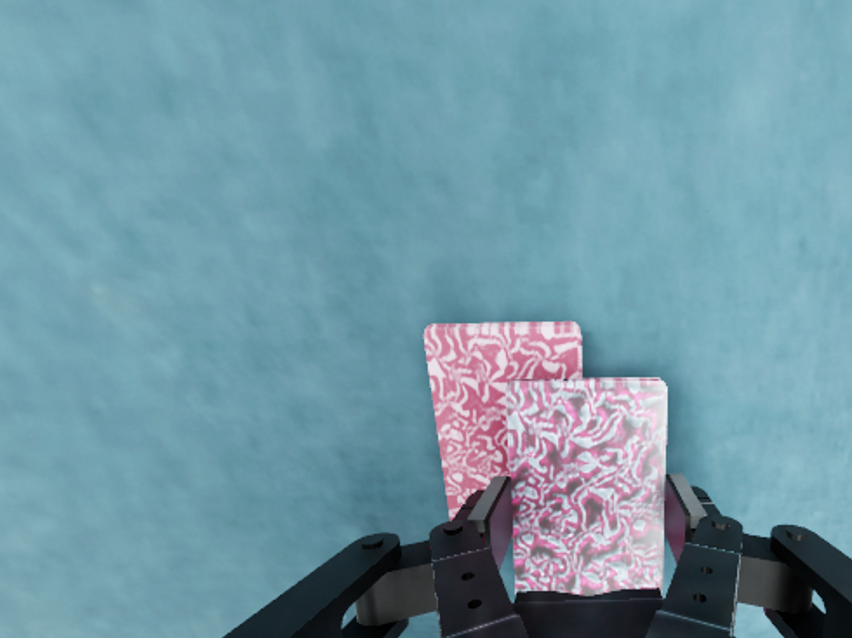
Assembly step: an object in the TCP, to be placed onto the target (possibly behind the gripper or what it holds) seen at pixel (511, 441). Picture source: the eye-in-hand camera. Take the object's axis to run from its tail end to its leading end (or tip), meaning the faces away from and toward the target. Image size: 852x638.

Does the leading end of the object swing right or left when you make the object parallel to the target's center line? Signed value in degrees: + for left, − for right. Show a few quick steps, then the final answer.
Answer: Leading end at x=588, y=494
10 mm back along its center line: x=587, y=505
If it were straight, that would be at x=587, y=508
The difference has a component of 0.7 px left
At about 2.76 px/mm, that's 0.7 / 2.76 = 0.3 mm
Its tail end leans asin(0.3 / 10) = 2° that way, so its leading end points right
So: 2
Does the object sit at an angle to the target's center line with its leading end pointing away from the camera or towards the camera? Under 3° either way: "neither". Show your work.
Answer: If it were straight, the object would be seen about 29° from end-on
It's seen about 22° from end-on
Its tail end leans 29 - 22 = 7° towards the camera, so its leading end points away from the camera
So: Away
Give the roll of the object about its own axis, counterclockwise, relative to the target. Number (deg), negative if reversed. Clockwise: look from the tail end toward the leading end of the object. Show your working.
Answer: Across its leading end, its midline runs from x=512, y=496 to x=662, y=492
Matched to the target, that would run from x=512, y=496 to x=662, y=492
So it's rolled about 0°
So: 0
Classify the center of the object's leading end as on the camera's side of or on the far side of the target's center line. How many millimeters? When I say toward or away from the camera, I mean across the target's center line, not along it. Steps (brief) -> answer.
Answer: Leading end at x=588, y=494, target at x=511, y=441
Gap along the axis ≈ 12.9 mm
Pushed straight on, it lands at x=588, y=479
Its miss has a component of 20.6 px away from the camera
Scale that way ≈ 2.25 px/mm
Offset = 20.6 / 2.25 = 9.2 mm
So: Far side, 9.2 mm
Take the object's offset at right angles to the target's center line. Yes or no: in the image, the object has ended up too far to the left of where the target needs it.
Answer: No
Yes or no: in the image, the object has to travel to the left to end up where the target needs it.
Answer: Yes
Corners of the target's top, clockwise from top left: x=420, y=327, x=581, y=324, x=587, y=536, x=451, y=540
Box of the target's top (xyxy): [420, 324, 587, 540]
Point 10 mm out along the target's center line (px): x=506, y=451
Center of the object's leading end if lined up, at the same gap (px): x=504, y=454
